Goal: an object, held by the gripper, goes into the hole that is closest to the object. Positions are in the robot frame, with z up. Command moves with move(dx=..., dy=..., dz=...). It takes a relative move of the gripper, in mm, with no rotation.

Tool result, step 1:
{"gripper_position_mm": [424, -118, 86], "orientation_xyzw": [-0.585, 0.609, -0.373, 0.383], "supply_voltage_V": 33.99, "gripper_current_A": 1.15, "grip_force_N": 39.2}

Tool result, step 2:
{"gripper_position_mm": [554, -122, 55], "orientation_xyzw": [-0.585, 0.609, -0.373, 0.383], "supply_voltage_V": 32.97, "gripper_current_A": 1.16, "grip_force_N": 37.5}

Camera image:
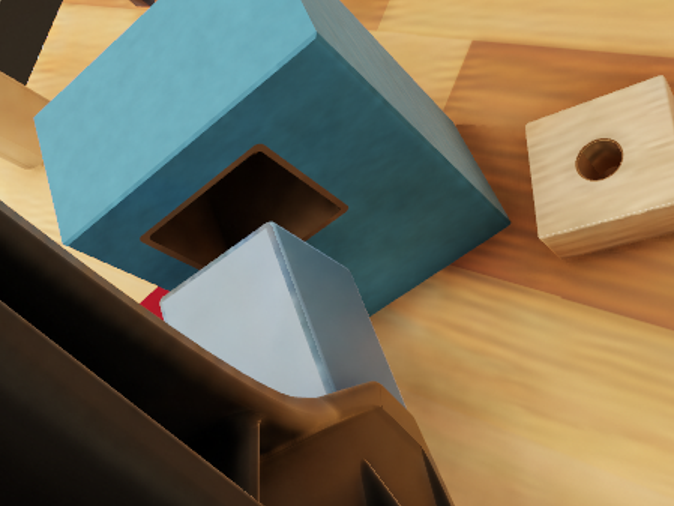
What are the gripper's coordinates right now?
[554, -122, 55]
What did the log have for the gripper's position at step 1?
[424, -118, 86]
